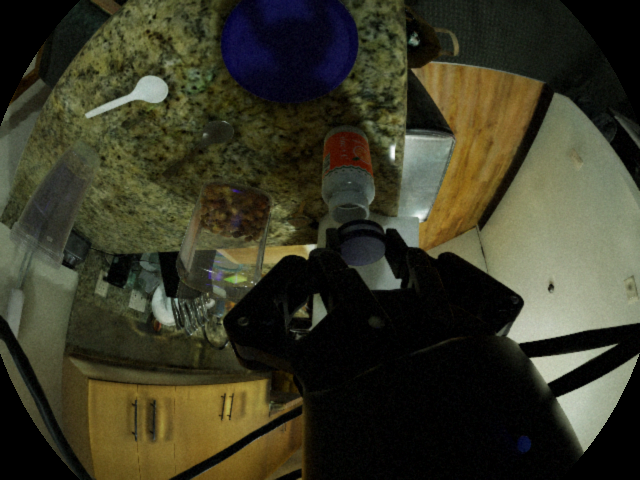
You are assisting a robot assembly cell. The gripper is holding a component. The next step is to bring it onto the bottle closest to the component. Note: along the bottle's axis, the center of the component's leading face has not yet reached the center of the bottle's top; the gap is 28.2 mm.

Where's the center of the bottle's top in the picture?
[349, 214]

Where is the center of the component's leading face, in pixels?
[359, 236]

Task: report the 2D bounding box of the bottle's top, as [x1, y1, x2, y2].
[328, 202, 369, 225]

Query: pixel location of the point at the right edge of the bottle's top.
[369, 214]

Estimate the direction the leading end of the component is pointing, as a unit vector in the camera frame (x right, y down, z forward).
[0.01, -0.77, 0.64]

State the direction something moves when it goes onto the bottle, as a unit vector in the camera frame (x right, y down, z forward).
[0.04, -0.88, 0.47]

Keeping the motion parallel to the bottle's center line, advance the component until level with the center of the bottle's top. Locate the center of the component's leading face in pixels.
[357, 207]

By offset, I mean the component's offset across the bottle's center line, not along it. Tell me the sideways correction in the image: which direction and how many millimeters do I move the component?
Left, 7.7 mm

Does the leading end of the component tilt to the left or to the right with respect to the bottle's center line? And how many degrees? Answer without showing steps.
4 deg left

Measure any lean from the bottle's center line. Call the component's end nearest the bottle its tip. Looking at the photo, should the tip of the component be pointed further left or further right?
It should be pointed further right.

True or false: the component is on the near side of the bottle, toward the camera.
True

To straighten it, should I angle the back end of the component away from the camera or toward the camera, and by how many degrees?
Away from the camera, 11 degrees

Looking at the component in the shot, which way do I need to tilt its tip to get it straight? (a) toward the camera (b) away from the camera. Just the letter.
a

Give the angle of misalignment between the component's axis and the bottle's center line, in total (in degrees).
11
